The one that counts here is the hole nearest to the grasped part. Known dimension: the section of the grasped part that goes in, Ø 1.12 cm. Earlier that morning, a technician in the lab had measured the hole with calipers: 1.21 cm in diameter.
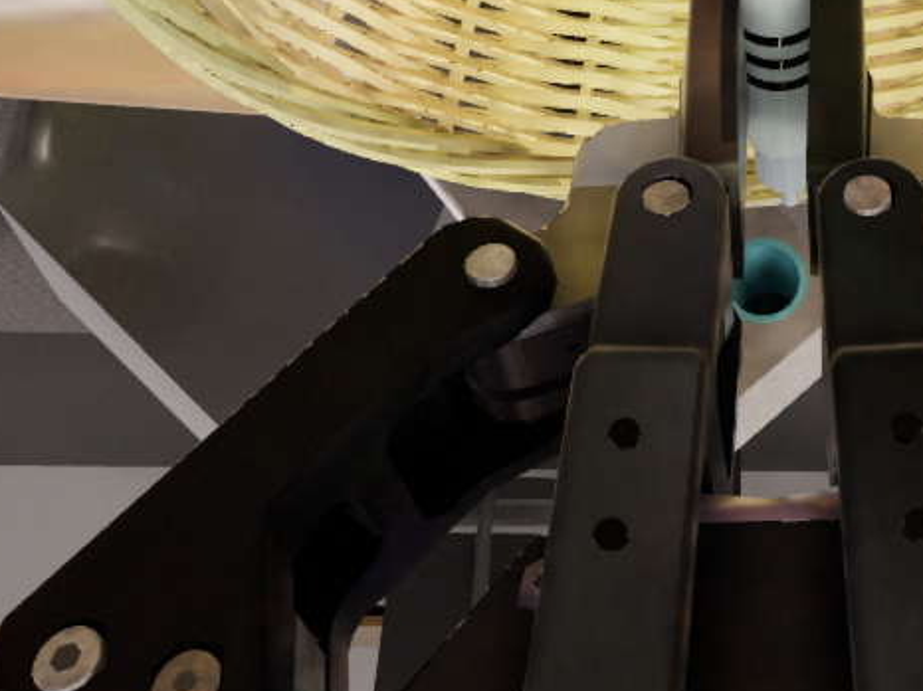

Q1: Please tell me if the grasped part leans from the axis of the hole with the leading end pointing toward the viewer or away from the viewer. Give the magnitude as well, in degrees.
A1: 19° toward

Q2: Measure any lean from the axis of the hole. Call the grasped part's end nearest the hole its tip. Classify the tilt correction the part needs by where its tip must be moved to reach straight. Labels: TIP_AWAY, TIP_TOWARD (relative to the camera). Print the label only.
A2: TIP_AWAY

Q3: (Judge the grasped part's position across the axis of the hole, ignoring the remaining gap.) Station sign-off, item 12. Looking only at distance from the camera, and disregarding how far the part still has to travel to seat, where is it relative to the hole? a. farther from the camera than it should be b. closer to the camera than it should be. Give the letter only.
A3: a
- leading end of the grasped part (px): [790, 203]
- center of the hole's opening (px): [763, 280]
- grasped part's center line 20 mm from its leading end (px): [784, 111]
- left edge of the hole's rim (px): [727, 283]
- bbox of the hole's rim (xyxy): [727, 245, 799, 315]
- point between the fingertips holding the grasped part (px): [777, 5]
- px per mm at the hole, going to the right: 6.0
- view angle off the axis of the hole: 17°
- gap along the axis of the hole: 33.8 mm
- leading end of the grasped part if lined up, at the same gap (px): [755, 210]
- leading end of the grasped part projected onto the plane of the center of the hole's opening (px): [794, 273]
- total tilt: 19°
